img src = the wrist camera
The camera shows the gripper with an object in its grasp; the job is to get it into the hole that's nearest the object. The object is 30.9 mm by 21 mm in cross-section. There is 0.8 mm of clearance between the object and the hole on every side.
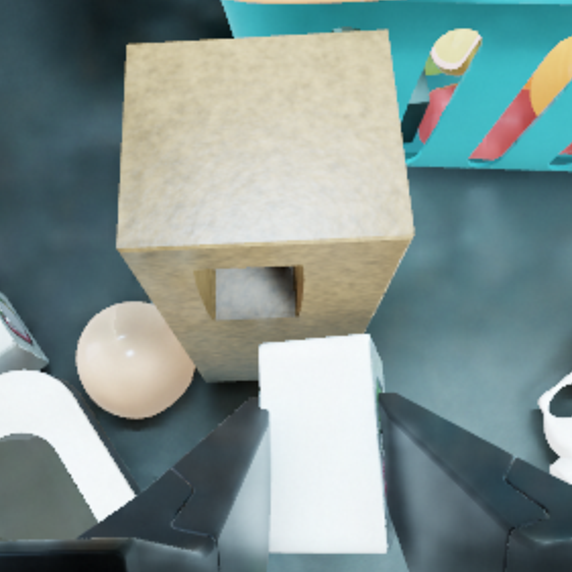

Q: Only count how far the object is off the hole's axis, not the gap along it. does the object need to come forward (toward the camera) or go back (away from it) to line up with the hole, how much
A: back, 4.7 mm
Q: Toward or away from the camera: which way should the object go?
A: Away from the camera
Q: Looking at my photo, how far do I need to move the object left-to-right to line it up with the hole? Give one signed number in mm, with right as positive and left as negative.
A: -15.1 mm
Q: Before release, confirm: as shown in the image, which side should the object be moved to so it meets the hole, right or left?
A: Left
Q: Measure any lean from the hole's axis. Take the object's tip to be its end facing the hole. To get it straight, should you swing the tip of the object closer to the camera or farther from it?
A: farther
